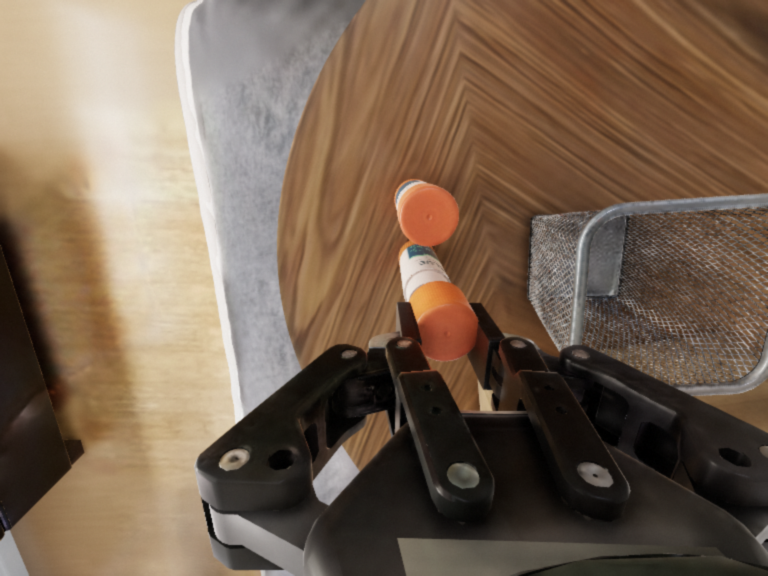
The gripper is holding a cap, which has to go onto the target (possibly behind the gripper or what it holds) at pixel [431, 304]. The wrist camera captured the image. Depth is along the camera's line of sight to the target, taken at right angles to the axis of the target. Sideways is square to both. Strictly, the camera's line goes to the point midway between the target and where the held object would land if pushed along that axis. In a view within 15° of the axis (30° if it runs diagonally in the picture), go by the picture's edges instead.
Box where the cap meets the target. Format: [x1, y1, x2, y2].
[370, 250, 490, 370]
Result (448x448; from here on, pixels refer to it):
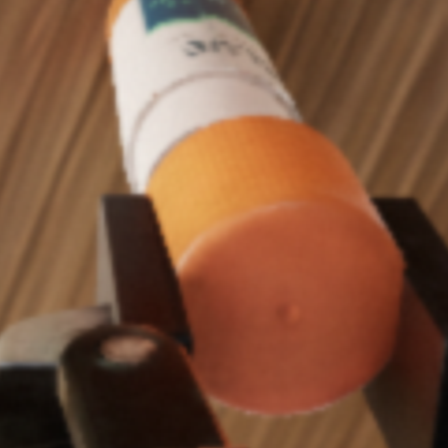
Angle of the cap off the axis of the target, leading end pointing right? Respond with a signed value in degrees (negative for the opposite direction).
-1
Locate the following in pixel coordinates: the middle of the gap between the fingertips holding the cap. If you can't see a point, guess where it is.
(251, 269)
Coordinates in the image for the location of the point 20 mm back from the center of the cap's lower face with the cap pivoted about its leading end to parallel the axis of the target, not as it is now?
(274, 284)
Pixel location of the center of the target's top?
(231, 203)
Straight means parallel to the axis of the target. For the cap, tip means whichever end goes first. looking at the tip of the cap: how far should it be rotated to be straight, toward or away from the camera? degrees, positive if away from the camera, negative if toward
+4°
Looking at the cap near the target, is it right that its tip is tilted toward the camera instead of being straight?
Yes
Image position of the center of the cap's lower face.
(250, 218)
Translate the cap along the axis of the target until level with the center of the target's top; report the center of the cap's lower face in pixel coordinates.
(237, 183)
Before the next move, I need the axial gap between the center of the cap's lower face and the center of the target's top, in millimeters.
12.6 mm
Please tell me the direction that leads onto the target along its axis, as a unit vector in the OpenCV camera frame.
[0.01, -0.32, 0.95]
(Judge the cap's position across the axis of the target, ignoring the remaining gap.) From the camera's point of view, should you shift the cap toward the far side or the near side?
The far side
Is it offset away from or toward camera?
Toward
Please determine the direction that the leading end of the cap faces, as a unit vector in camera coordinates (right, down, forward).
[-0.03, -0.37, 0.93]
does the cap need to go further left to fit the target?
yes
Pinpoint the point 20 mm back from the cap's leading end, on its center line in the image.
(280, 294)
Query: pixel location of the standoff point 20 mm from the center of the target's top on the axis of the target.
(251, 263)
